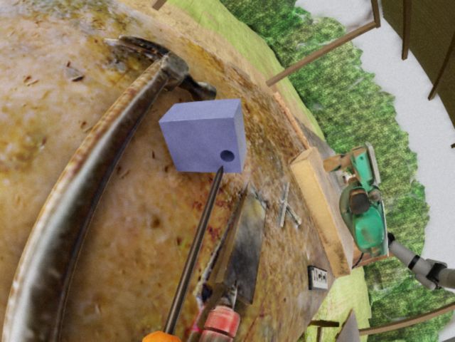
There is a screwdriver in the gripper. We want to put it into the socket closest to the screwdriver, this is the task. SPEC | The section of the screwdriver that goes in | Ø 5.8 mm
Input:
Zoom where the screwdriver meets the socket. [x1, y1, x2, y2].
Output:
[170, 120, 270, 220]
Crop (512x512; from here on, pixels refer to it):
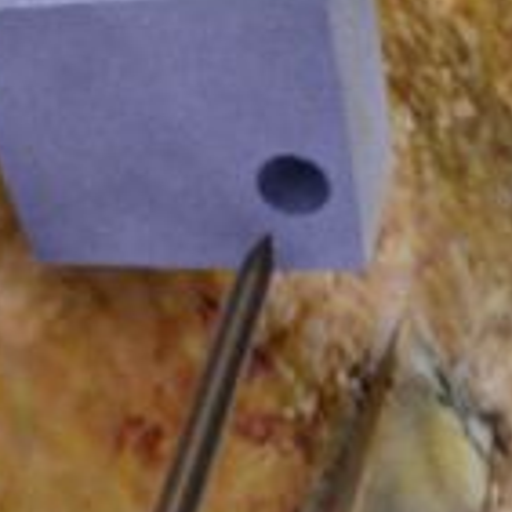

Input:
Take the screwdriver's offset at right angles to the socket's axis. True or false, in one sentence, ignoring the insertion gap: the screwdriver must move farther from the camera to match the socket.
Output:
False, it must not move farther from the camera.

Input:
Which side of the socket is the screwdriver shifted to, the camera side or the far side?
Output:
The far side, 10.7 mm.

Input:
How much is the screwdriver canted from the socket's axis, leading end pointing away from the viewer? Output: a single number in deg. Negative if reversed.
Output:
0

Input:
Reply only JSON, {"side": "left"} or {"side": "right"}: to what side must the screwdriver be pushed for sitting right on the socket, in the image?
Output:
{"side": "right"}

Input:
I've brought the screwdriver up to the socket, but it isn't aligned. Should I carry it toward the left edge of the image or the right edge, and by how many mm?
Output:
The right edge, 1.1 mm

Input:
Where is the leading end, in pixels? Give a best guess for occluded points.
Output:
(268, 235)

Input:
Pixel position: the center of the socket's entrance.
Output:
(292, 185)

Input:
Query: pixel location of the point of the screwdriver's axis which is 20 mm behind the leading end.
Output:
(238, 326)

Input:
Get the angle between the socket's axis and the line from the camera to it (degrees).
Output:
40

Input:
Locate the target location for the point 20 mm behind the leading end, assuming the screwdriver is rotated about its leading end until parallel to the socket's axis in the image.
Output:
(238, 326)

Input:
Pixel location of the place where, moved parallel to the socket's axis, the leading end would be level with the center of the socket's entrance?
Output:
(269, 232)
